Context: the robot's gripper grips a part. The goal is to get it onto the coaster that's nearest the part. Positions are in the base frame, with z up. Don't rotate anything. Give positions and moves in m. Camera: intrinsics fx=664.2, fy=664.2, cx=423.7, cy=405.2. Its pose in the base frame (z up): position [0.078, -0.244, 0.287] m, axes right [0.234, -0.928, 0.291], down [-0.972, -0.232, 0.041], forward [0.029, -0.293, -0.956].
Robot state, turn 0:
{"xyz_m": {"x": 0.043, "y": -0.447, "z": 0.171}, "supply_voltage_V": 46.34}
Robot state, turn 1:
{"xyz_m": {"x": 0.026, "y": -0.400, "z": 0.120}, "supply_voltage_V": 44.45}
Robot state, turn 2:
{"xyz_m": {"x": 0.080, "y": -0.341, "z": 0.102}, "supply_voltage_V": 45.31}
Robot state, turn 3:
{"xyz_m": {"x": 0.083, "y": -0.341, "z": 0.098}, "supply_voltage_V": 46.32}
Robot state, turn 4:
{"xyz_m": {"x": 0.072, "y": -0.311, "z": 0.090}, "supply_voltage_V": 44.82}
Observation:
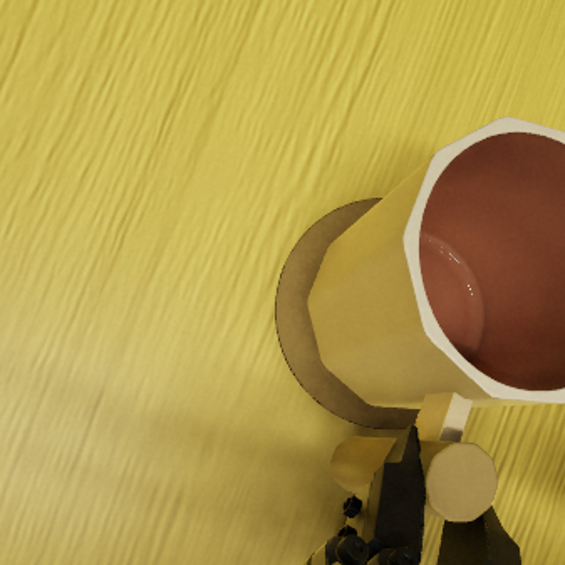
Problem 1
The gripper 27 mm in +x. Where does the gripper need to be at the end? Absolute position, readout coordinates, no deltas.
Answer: {"x": 0.099, "y": -0.311, "z": 0.090}
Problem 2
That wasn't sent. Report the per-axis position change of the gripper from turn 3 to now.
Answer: {"x": -0.011, "y": 0.030, "z": -0.008}
